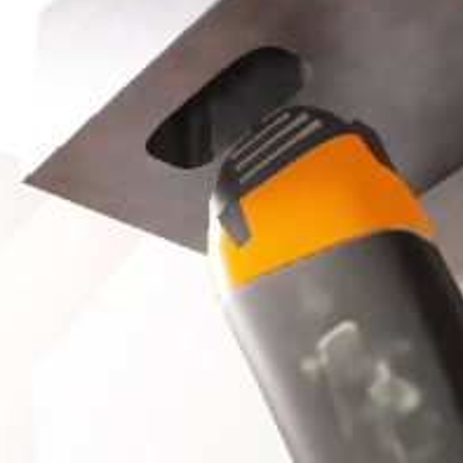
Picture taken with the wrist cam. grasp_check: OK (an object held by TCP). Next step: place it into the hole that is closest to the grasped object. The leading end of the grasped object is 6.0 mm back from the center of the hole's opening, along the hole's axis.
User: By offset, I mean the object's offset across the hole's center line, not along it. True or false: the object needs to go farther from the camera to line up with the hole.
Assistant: False

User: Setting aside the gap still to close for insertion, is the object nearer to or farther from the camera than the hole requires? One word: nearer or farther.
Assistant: farther

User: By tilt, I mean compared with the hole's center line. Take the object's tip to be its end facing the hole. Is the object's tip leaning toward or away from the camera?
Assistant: It's leaning away from the camera.

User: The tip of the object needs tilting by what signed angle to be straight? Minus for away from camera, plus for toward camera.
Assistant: +2°

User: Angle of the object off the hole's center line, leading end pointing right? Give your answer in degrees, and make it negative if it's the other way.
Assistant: -12

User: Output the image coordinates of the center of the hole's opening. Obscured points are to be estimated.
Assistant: (225, 110)

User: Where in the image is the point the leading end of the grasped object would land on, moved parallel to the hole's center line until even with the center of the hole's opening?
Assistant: (268, 116)

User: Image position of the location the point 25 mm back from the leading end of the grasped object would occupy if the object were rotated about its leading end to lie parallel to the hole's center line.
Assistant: (282, 240)

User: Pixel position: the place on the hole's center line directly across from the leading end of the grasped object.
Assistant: (226, 132)

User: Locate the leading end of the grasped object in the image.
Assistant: (270, 138)

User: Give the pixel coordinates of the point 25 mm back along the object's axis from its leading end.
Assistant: (308, 234)

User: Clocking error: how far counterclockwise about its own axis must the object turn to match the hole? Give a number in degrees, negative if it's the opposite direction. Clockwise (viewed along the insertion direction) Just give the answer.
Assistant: 9

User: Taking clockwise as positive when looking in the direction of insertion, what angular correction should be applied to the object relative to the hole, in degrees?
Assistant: -9°

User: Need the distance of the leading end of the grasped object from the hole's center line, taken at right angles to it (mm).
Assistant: 10
